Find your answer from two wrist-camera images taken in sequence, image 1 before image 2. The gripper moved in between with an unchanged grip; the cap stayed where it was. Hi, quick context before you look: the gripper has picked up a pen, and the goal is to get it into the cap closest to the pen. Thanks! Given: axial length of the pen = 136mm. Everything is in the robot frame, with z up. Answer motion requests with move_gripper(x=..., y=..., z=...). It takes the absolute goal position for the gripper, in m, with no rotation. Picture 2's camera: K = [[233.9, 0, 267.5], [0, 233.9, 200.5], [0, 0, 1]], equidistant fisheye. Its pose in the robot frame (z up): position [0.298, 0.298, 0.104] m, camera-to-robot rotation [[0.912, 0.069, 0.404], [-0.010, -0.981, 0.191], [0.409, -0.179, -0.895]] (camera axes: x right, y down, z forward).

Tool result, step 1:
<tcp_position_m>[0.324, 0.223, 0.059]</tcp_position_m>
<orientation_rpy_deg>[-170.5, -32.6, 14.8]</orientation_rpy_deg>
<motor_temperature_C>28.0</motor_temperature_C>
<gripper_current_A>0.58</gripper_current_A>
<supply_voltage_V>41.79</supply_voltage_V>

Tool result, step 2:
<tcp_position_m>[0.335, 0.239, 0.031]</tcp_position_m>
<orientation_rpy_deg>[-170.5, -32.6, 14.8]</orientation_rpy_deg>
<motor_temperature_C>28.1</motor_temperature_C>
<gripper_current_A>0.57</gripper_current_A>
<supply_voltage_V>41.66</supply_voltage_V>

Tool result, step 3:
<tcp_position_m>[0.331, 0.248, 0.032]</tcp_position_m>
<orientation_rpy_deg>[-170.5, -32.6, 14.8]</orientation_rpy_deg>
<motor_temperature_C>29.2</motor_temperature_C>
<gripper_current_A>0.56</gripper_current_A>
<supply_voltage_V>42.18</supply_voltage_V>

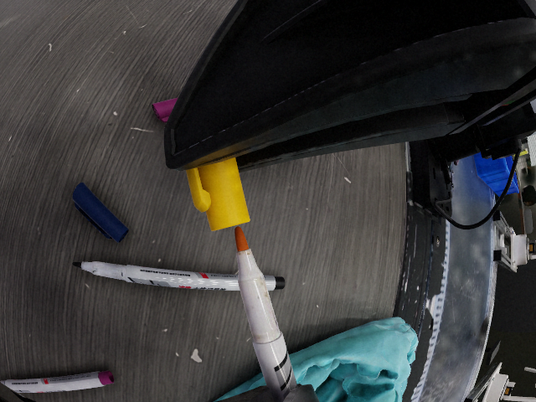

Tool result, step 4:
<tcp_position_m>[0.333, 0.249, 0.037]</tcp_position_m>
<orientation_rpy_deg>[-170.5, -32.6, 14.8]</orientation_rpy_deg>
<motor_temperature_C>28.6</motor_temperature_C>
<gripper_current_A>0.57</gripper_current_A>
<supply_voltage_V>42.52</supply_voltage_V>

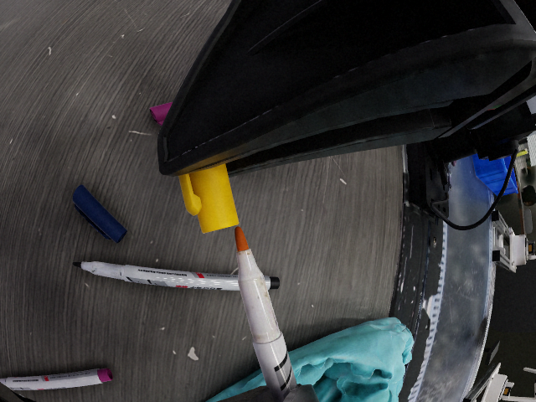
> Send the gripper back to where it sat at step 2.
move_gripper(x=0.335, y=0.239, z=0.031)
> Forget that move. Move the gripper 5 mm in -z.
move_gripper(x=0.333, y=0.249, z=0.032)
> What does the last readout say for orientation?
[-170.5, -32.6, 14.8]
